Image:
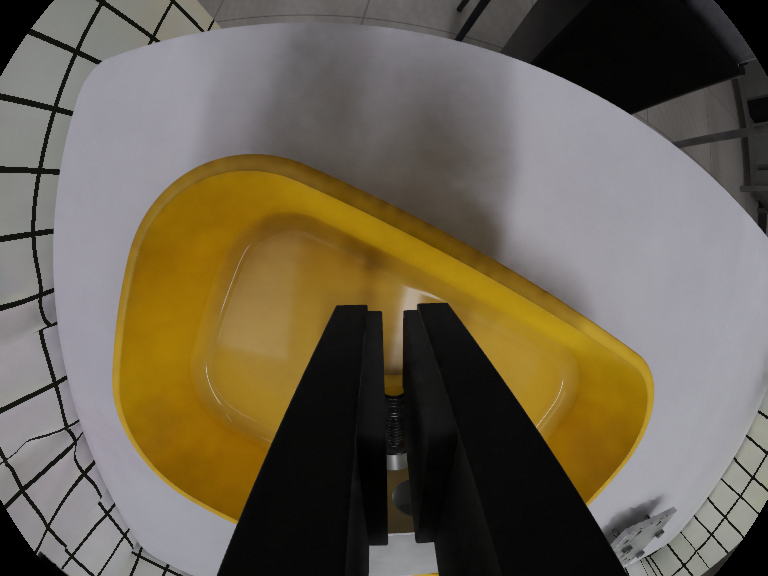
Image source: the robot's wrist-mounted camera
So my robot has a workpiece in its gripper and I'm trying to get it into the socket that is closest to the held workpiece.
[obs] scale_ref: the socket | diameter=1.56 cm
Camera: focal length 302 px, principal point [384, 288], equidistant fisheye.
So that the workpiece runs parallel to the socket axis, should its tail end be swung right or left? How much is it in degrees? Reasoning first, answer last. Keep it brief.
Leading end at [394, 459]
20 mm back along its center line: [393, 393]
If it were straight, that would be at [396, 393]
The difference has a component of 2.3 px left
At about 4.53 px/mm, that's 2.3 / 4.53 = 0.5 mm
Its tail end leans asin(0.5 / 20) = 1° that way, so its leading end points right
So: 1° right
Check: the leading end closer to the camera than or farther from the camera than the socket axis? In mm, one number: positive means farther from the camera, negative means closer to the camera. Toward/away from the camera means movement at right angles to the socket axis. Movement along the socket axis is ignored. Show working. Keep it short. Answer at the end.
Leading end at [394, 459], socket at [418, 496]
Gap along the axis ≈ 18.5 mm
Pushed straight in, it lands at [392, 502]
Its miss has a component of 7.6 px closer to the camera
Scale that way ≈ 2.48 px/mm
Offset = 7.6 / 2.48 = 3.1 mm
So: -3.1
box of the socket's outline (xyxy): [392, 478, 445, 516]
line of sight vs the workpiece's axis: 47°
